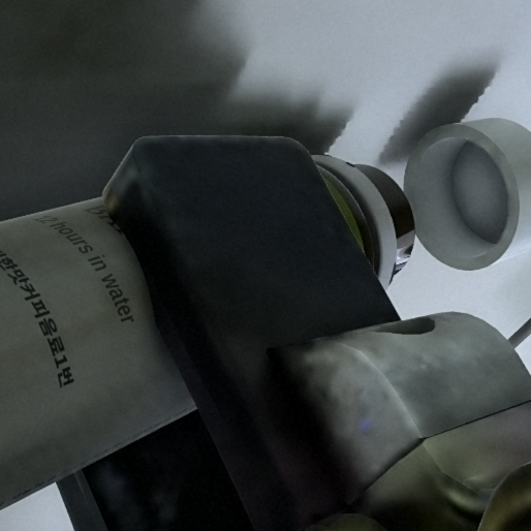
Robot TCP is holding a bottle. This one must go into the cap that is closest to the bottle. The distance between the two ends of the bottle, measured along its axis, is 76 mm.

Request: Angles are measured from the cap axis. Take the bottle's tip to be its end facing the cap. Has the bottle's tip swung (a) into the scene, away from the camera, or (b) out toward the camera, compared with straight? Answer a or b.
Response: a
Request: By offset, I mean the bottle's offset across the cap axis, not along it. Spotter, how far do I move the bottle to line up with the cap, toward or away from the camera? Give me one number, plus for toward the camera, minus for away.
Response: +3 mm
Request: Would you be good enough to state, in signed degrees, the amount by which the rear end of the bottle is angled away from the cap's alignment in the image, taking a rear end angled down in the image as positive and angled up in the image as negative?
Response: +3.4°
